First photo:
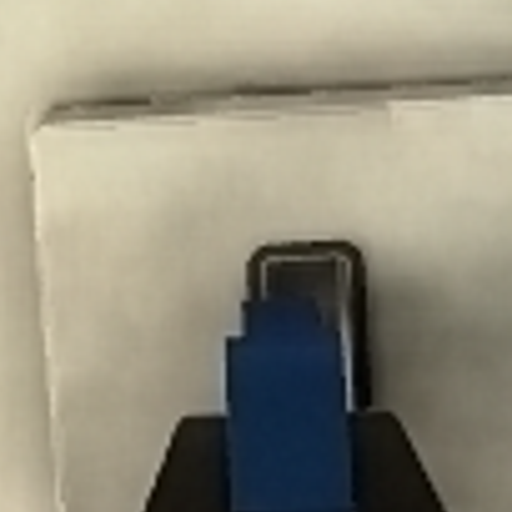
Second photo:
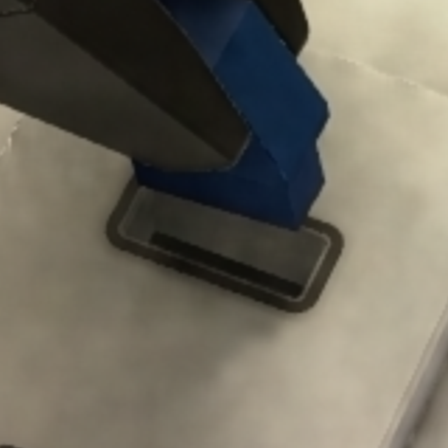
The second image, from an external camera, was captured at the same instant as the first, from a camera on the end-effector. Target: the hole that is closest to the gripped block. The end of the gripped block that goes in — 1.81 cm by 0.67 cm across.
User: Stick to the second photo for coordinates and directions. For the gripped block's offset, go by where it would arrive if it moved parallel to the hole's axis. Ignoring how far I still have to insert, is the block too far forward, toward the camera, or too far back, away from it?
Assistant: It's too far back.
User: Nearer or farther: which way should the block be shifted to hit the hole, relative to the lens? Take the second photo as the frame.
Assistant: Nearer
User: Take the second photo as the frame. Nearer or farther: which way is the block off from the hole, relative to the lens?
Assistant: Farther
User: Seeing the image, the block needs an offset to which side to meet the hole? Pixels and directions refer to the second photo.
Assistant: The left
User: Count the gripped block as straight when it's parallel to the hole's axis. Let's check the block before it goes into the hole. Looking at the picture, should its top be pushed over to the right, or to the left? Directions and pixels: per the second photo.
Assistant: Right
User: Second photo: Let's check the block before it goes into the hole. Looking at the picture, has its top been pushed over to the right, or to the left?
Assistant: Left
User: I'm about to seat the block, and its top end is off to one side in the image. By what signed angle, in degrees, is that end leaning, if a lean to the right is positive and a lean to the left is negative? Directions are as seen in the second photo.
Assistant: -9.2°
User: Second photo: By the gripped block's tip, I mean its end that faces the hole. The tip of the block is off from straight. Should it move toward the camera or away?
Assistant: away
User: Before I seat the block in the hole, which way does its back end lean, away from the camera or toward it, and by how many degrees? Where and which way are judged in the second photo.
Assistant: Away from the camera, by 5.1 degrees.
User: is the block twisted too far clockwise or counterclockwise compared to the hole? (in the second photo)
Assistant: clockwise
